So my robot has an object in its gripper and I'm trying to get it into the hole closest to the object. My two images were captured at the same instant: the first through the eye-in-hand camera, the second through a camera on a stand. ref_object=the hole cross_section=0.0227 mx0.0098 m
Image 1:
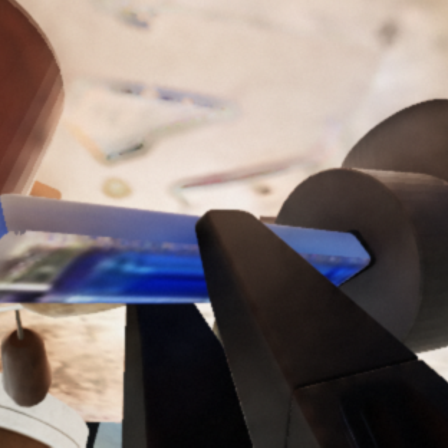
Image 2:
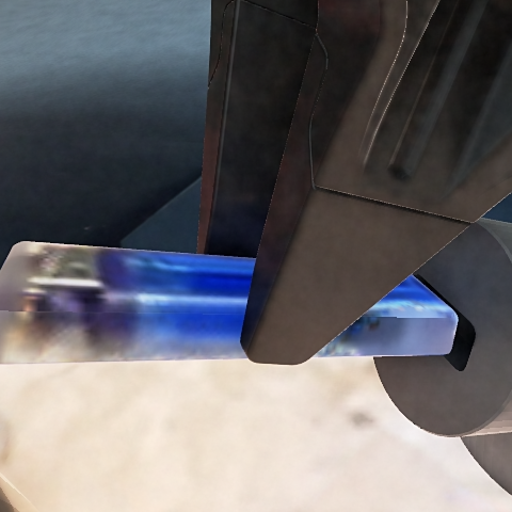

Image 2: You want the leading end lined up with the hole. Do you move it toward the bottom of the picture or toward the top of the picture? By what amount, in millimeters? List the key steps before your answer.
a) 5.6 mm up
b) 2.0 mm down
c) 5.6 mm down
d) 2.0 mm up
Leading end at (429, 309), hole at (437, 320)
Gap along the axis ≈ 2.1 mm
Pushed straight in, it lands at (436, 310)
Its miss has a component of 9.9 px toward the top of the picture
Scale that way ≈ 4.93 px/mm
Offset = 9.9 / 4.93 = 2.0 mm
Answer: b
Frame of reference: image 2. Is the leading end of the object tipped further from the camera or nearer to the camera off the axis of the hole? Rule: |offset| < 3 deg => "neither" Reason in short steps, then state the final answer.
If it were straight, the object would be seen about 45° from end-on
It's seen about 50° from end-on
Its tail end leans 50 - 45 = 5° further from the camera, so its leading end points nearer to the camera
Answer: nearer
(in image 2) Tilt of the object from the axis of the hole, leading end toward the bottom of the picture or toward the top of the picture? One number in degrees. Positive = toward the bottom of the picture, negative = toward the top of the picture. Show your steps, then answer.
Leading end at (429, 309)
50 mm back along its center line: (197, 302)
If it were straight, that would be at (208, 295)
The difference has a component of 8.1 px toward the bottom of the picture
At about 6.22 px/mm, that's 8.1 / 6.22 = 1.3 mm
Its tail end leans asin(1.3 / 50) = 1° that way, so its leading end points toward the top of the picture
Answer: -1
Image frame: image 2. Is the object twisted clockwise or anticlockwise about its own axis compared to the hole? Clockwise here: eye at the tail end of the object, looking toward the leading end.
anticlockwise
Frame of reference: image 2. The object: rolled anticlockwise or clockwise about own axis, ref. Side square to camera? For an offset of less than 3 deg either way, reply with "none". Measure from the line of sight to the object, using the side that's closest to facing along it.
clockwise
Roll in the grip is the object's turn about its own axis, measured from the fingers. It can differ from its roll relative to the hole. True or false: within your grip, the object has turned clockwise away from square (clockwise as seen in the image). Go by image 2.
False
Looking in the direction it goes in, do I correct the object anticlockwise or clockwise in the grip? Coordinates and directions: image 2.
clockwise
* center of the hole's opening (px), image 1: (334, 265)
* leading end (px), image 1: (334, 269)
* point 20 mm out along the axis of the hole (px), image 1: (269, 269)
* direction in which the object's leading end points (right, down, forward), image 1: [0.82, 0.12, 0.56]
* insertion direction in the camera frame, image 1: [0.83, 0.03, 0.56]
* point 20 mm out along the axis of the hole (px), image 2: (362, 316)
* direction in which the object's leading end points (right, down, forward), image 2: [0.85, 0.13, 0.51]
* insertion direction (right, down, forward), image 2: [0.80, 0.17, 0.57]
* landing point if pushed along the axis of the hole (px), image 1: (340, 269)
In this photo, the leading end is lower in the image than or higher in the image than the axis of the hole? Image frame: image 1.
lower
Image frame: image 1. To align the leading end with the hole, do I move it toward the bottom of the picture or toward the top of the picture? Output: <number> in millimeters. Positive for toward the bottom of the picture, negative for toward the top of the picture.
-1.0
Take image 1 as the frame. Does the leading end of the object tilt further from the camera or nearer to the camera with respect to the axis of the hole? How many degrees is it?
further, 1 deg
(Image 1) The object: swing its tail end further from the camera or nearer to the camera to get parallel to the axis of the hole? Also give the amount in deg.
further, 1 deg
